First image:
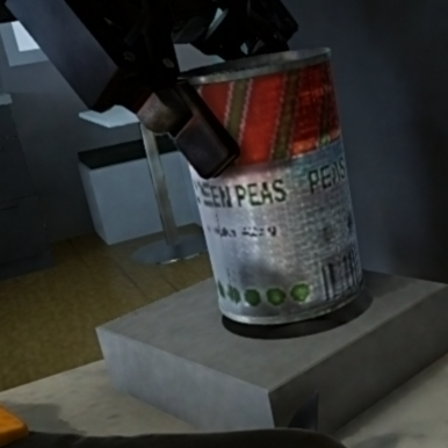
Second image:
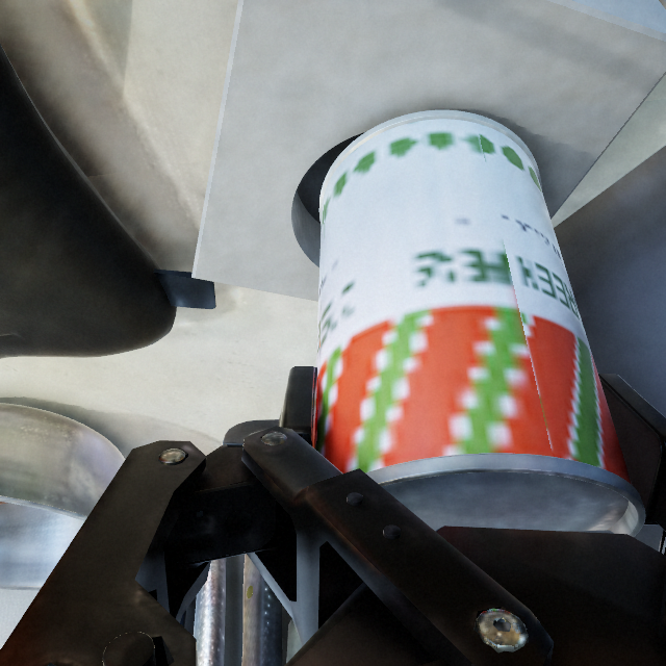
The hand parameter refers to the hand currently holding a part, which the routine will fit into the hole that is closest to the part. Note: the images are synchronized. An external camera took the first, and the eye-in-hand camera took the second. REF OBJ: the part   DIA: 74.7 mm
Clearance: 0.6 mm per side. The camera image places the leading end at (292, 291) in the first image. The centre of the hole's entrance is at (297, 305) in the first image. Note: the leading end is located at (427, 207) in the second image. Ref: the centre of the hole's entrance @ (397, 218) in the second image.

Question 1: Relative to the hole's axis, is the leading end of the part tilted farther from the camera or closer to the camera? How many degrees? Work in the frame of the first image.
farther, 1 degree

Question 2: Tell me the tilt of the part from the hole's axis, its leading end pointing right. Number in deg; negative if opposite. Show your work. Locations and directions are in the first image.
Leading end at (292, 291)
50 mm back along its center line: (274, 197)
If it were straight, that would be at (275, 196)
The difference has a component of 1.1 px left
At about 2.07 px/mm, that's 1.1 / 2.07 = 0.5 mm
Its rear end leans asin(0.5 / 50) = 1° that way, so its leading end points right
Answer: 1

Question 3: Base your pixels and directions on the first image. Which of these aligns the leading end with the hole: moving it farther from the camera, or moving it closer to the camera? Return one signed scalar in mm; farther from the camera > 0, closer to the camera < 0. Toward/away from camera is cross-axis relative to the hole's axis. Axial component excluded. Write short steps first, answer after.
The first image: leading end at (292, 291), hole at (297, 305)
The second image: leading end at (427, 207), hole at (397, 218)
Let g be the gap along the axis, d the offset away from the first image's camera, and s the offset to the right in the first image
s ≈ -1.4 mm
In the first image it looks 7.4 mm out along the axis: 0.93 g + 0.37 d = 7.4
In the second image it looks 10.8 mm across the axis (right is positive): 0.92 d + 0.39 s = 10.8
Solving: g = 3.1 mm, d = 12.3 mm
Answer: -12.3

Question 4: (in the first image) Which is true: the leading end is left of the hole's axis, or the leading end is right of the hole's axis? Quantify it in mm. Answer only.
left, 1.4 mm
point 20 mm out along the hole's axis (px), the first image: (290, 268)
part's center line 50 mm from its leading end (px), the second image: (441, 320)
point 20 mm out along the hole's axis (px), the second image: (401, 258)
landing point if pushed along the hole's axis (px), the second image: (426, 201)
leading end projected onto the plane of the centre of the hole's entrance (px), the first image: (292, 297)

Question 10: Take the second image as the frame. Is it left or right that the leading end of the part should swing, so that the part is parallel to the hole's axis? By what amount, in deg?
left, 1 degree
